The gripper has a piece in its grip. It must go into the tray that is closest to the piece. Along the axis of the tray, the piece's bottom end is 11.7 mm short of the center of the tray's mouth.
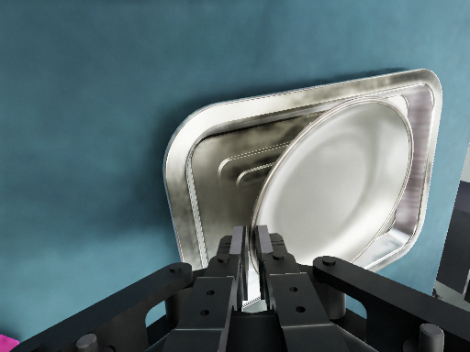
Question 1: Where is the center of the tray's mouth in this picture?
(337, 206)

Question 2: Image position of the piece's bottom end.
(325, 195)

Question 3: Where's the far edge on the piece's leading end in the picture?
(358, 210)

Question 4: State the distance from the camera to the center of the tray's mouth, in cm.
23.3 cm

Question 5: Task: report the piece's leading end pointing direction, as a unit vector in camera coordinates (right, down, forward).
[-0.48, -0.41, 0.78]

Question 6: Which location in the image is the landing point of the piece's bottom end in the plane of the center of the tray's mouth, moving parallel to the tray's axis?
(312, 190)

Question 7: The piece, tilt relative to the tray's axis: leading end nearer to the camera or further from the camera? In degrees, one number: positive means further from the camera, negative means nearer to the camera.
-5

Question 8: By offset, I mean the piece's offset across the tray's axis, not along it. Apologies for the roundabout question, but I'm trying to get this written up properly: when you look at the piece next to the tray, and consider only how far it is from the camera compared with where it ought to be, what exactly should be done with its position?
Move it farther from the camera

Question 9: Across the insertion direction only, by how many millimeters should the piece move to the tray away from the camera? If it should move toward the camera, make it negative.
+32 mm

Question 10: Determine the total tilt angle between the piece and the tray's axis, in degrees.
9
